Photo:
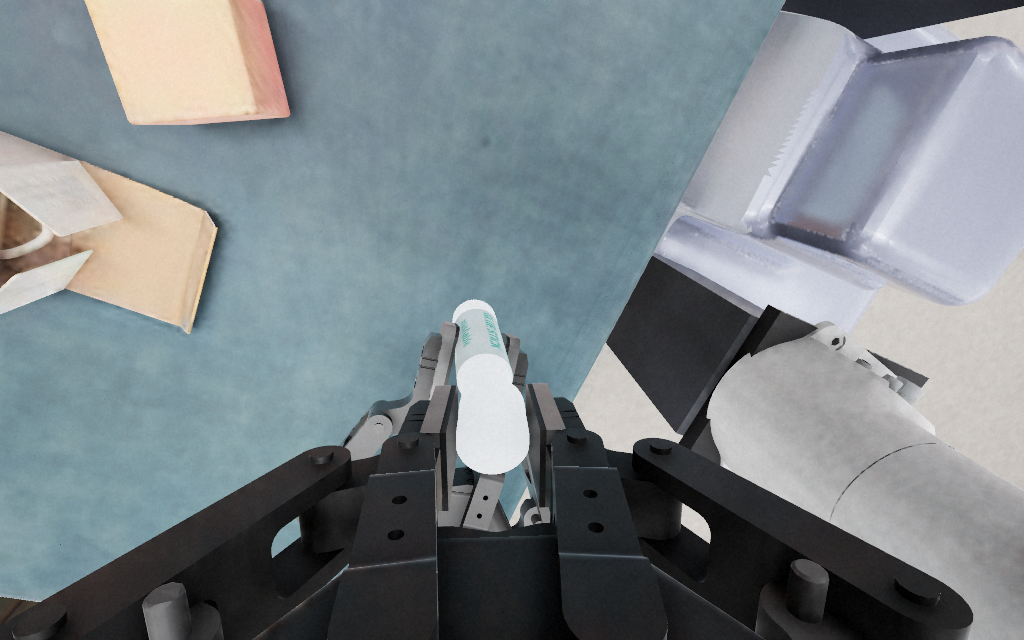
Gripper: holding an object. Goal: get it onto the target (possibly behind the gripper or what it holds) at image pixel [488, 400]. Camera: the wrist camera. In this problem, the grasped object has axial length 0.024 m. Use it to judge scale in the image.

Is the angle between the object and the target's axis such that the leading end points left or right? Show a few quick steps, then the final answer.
Leading end at (492, 407)
20 mm back along its center line: (492, 436)
If it were straight, that would be at (498, 441)
The difference has a component of 4.6 px left
At about 3.13 px/mm, that's 4.6 / 3.13 = 1.5 mm
Its tail end leans asin(1.5 / 20) = 4° that way, so its leading end points right
Final answer: right
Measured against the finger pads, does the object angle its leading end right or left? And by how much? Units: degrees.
0 degrees
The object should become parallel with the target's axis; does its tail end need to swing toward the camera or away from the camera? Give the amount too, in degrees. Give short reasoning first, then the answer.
If it were straight, the object would be seen about 33° from end-on
It's seen about 27° from end-on
Its tail end leans 33 - 27 = 6° toward the camera, so its leading end points away from the camera
Final answer: away, 6 degrees
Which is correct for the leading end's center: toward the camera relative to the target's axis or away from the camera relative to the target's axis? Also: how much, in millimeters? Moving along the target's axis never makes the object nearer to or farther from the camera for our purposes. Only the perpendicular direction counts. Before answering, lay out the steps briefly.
Leading end at (492, 407), target at (488, 400)
Gap along the axis ≈ 7.7 mm
Pushed straight on, it lands at (489, 396)
Its miss has a component of 4.0 px toward the camera
Scale that way ≈ 2.29 px/mm
Offset = 4.0 / 2.29 = 1.7 mm
Final answer: toward, 1.7 mm
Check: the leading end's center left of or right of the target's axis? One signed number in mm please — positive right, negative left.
0.6
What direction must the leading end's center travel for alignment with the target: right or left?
left
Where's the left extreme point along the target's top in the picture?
(462, 406)
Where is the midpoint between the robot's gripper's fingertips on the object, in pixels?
(492, 420)
